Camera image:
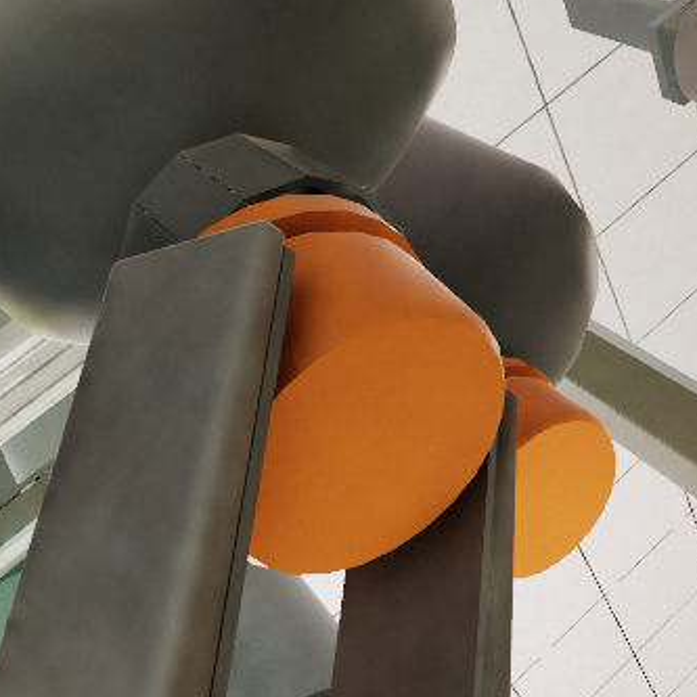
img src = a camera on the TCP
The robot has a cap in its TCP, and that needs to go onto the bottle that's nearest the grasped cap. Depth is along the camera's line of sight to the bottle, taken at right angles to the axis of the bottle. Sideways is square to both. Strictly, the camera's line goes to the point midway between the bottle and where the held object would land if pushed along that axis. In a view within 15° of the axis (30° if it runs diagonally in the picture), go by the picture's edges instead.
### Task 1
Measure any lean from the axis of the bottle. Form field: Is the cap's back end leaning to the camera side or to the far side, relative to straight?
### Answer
The back end leans 6° to the far side.
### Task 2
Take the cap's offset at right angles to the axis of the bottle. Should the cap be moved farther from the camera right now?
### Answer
Yes
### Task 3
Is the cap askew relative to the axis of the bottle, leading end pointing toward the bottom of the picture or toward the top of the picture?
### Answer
up
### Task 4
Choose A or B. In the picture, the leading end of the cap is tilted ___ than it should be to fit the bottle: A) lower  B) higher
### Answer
B
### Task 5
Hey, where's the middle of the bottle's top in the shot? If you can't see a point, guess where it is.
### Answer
(301, 304)
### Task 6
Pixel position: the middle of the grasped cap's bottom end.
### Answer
(279, 337)
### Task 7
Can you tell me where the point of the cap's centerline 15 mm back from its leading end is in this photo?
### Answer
(327, 395)
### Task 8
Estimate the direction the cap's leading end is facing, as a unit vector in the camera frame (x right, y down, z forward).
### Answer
[-0.53, -0.52, 0.67]
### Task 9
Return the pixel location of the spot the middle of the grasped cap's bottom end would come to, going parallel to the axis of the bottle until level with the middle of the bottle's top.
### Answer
(263, 323)
